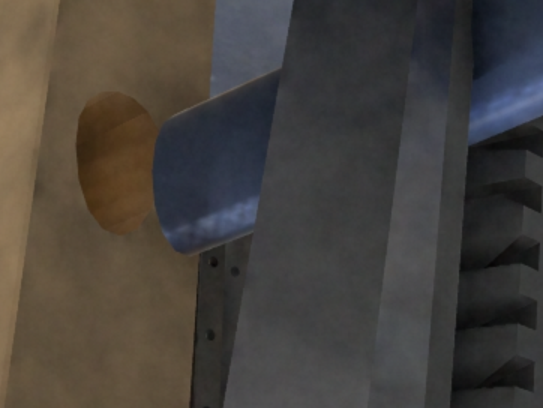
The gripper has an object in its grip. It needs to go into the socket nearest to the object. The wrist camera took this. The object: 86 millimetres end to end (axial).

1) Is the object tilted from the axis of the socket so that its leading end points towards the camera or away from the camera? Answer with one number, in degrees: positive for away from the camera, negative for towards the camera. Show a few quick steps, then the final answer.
If it were straight, the object would be seen about 46° from end-on
It's seen about 45° from end-on
Its rear end leans 46 - 45 = 1° towards the camera, so its leading end points away from the camera
So: 1

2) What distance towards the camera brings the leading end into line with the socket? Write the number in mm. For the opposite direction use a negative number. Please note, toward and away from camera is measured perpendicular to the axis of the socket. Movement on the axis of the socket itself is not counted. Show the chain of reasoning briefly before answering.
Leading end at (183, 186), socket at (118, 161)
Gap along the axis ≈ 10.8 mm
Pushed straight in, it lands at (100, 221)
Its miss has a component of 39.9 px towards the camera
Scale that way ≈ 8.38 px/mm
Offset = 39.9 / 8.38 = 4.8 mm
So: -4.8

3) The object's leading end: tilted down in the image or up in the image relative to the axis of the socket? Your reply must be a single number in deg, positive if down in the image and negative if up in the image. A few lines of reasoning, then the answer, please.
Leading end at (183, 186)
30 mm back along its center line: (458, 71)
If it were straight, that would be at (460, 66)
The difference has a component of 3.0 px down in the image
At about 13.91 px/mm, that's 3.0 / 13.91 = 0.2 mm
Its rear end leans asin(0.2 / 30) = 0° that way
So: 0

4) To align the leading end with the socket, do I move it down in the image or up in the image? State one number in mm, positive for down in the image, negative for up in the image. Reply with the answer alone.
-4.2
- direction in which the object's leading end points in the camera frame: [-0.73, 0.38, 0.56]
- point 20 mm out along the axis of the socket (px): (273, 90)
